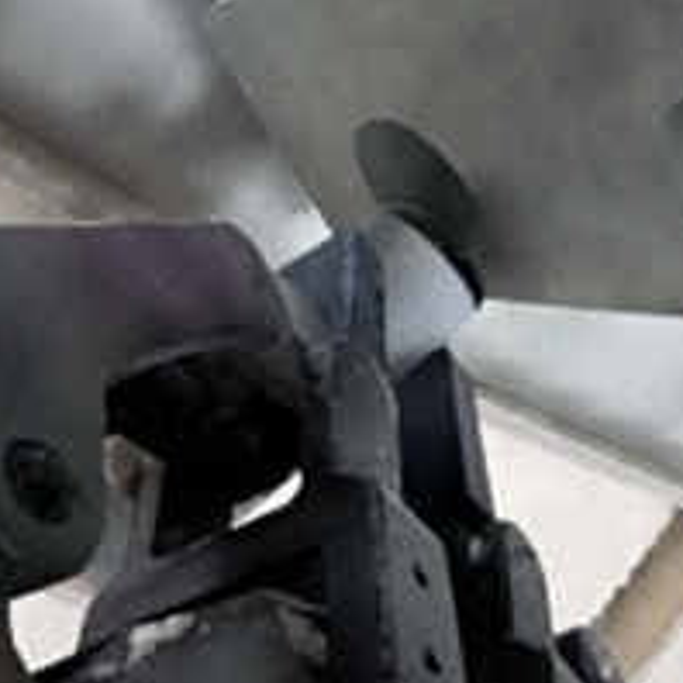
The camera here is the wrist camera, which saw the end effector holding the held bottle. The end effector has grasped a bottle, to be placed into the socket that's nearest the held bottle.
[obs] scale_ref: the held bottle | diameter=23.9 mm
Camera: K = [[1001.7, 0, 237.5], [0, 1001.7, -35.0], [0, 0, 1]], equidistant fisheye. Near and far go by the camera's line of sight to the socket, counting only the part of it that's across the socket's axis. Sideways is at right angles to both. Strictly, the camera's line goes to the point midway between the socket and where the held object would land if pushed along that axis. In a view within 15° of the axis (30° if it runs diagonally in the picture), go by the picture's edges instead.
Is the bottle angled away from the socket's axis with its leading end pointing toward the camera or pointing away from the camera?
Toward
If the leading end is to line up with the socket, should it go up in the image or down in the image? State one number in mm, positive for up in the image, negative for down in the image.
10.0
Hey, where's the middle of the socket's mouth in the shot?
[417, 191]
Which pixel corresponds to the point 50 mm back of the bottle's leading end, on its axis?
[208, 452]
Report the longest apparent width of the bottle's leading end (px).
138 px
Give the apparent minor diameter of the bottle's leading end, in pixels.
39 px
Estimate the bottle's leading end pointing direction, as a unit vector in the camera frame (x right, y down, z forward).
[0.76, -0.57, 0.31]
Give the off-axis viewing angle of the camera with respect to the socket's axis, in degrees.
63°
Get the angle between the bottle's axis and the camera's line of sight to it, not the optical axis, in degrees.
74°
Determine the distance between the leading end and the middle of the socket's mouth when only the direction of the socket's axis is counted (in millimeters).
3.3 mm
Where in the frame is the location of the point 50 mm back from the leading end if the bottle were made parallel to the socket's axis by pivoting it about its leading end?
[207, 445]
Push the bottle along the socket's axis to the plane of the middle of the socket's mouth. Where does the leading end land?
[452, 238]
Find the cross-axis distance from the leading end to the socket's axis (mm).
10.1 mm
